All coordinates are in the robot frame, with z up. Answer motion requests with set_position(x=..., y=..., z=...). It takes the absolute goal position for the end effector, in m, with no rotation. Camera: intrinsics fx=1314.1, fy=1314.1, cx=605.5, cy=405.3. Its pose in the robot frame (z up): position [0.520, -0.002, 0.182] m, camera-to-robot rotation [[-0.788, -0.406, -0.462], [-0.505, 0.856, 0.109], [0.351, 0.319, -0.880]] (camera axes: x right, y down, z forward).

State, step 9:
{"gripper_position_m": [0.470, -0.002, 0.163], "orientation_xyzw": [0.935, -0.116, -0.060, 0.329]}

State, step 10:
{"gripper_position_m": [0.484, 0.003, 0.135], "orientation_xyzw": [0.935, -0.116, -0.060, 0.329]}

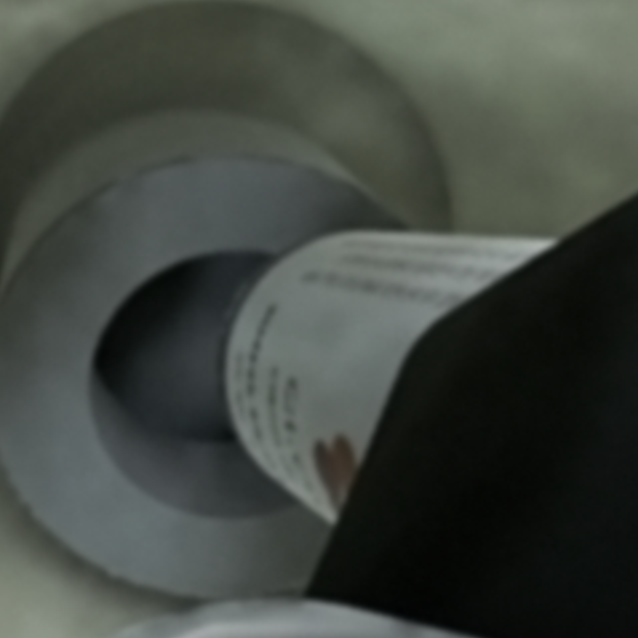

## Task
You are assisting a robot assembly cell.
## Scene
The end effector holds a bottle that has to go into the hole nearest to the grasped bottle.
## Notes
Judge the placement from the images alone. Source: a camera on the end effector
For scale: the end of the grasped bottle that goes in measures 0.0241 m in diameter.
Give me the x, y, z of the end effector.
[0.484, 0.003, 0.135]

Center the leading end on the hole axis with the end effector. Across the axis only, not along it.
set_position(x=0.488, y=0.013, z=0.135)

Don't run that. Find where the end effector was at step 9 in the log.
[0.470, -0.002, 0.163]
